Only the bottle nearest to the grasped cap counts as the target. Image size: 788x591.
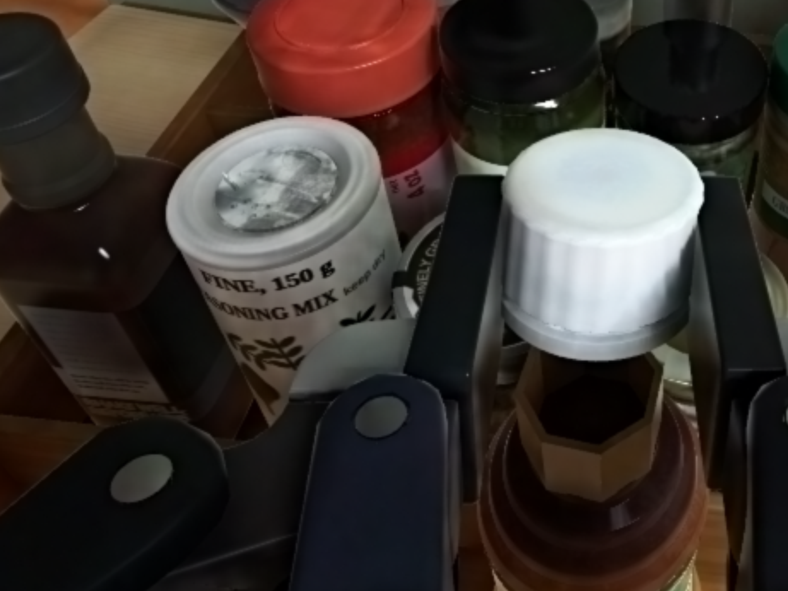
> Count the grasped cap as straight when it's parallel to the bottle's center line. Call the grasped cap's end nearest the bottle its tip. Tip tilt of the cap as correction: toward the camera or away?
As correction, the tip should be tilted 12.6° away from the camera.
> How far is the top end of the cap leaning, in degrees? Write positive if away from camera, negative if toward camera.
+12.6°
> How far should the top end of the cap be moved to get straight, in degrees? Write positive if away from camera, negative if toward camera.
-12.6°
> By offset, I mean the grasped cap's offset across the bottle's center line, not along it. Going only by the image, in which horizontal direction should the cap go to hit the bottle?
Leftward
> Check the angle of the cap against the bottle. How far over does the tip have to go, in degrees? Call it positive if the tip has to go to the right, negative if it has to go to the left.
+3.9°
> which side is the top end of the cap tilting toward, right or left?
right
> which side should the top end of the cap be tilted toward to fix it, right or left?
left
